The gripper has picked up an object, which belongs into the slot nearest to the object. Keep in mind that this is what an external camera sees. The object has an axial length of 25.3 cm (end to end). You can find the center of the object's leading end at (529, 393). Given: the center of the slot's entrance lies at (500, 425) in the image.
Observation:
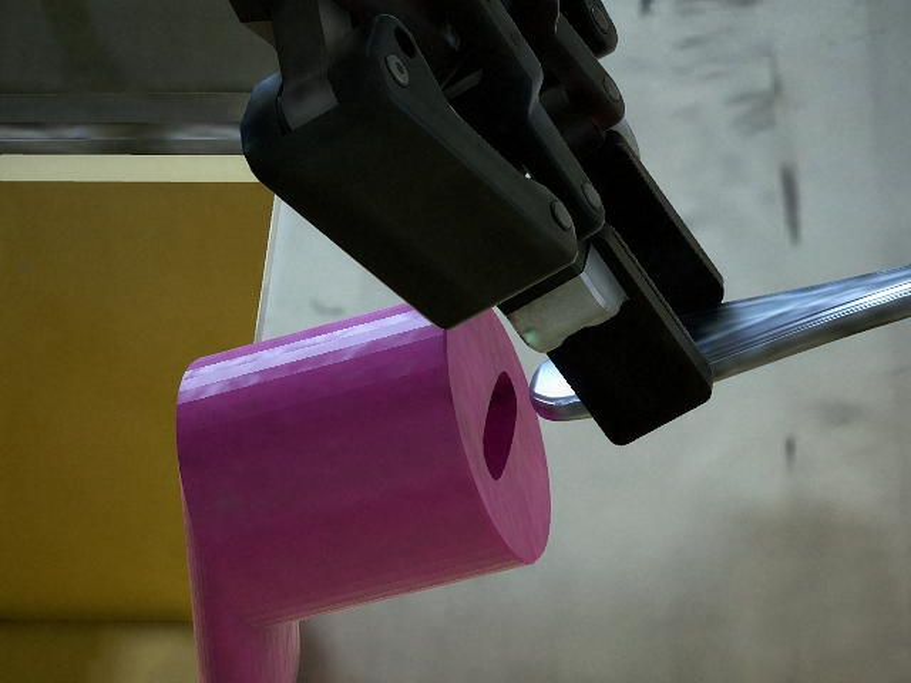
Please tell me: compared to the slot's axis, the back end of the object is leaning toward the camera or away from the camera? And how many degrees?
away, 1°

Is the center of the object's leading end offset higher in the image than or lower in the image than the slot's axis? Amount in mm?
higher, 4.3 mm

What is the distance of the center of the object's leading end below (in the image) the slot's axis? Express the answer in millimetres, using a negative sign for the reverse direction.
-4.3

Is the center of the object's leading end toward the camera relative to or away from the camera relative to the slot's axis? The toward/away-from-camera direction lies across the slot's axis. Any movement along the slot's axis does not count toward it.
toward

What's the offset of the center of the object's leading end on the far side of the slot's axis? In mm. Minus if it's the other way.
-4.4
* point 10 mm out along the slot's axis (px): (551, 411)
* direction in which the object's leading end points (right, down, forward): [-0.93, 0.26, 0.27]
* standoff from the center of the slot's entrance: 8.2 mm
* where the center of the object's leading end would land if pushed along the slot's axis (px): (487, 404)
